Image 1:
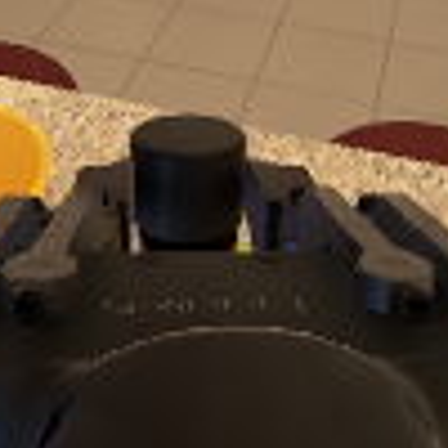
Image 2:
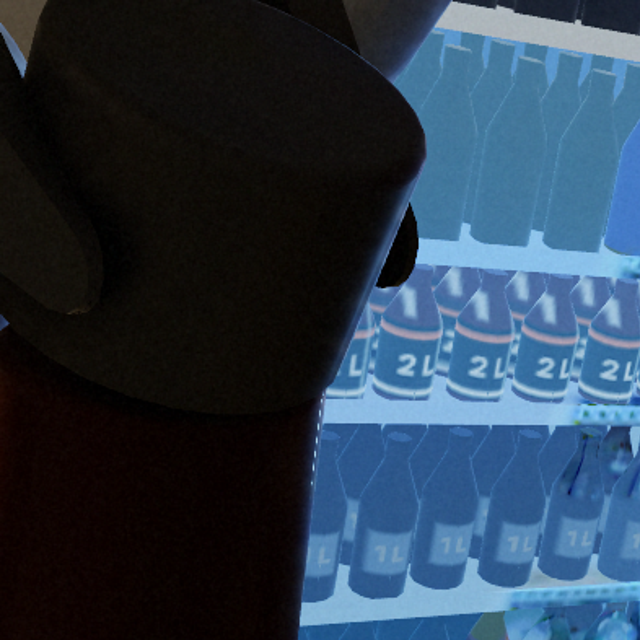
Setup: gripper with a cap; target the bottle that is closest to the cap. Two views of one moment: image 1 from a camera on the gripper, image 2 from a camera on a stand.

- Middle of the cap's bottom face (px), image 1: (187, 214)
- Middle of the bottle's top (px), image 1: (188, 225)
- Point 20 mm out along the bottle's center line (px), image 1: (190, 170)
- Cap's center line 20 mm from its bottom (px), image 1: (187, 146)
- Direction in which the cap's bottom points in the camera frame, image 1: [0.00, 0.96, 0.26]
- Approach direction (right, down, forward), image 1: [0.00, 0.84, 0.54]
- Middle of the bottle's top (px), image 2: (167, 354)
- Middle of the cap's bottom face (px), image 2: (172, 302)
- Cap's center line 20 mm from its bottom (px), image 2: (235, 112)
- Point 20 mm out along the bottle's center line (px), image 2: (188, 137)
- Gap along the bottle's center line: 4.8 mm
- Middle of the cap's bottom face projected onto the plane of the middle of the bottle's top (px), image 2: (167, 351)
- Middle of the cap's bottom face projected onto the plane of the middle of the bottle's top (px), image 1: (186, 227)
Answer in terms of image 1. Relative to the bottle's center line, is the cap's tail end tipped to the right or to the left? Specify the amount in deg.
Left, 1.2°
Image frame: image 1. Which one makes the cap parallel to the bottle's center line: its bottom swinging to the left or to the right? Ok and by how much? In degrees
Left, 1.2°
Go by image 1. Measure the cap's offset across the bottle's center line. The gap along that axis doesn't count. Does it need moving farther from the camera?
Yes.
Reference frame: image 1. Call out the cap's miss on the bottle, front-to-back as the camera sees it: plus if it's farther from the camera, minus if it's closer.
-0.7 mm
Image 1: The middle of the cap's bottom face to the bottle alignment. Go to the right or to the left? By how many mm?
Right, 0.4 mm
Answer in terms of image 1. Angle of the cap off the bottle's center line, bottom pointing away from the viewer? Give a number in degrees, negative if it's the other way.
-17.6
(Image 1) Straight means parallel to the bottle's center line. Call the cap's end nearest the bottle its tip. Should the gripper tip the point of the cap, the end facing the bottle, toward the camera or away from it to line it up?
Away from it
